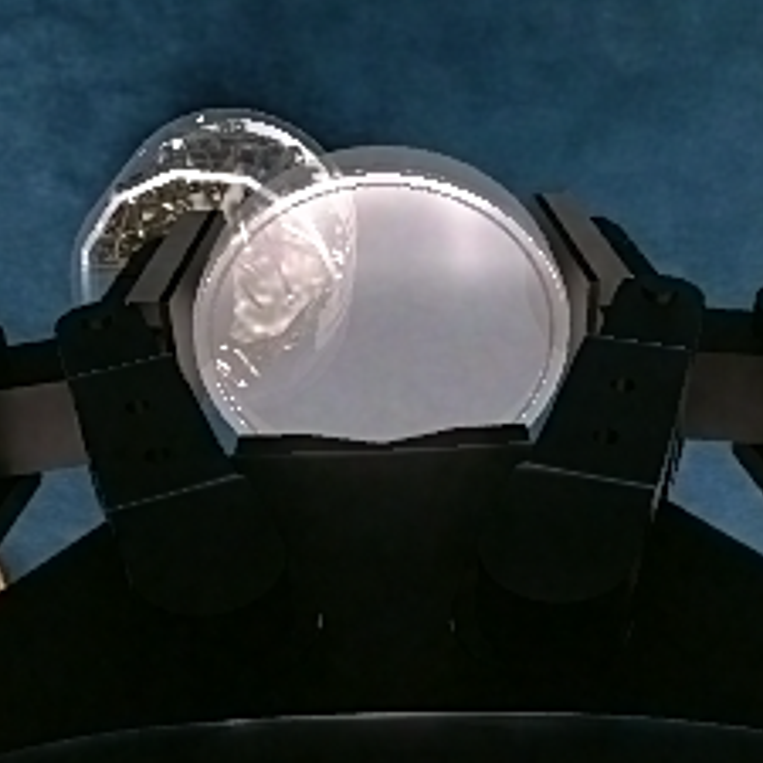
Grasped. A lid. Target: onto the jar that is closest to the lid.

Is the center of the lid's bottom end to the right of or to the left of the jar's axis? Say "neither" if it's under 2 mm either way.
Right
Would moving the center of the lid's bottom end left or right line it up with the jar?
Left
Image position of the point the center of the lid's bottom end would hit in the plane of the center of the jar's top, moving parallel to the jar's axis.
(381, 254)
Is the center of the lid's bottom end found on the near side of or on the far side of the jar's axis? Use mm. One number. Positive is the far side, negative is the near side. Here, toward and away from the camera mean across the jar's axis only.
-15.6
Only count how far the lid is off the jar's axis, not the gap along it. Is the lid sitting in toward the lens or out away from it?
in
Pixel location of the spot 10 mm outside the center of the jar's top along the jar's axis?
(198, 321)
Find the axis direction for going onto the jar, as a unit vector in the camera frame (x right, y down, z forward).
[0.04, -0.35, 0.94]
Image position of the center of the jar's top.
(207, 294)
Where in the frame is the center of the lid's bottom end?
(381, 317)
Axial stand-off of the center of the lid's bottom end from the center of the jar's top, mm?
23.4 mm
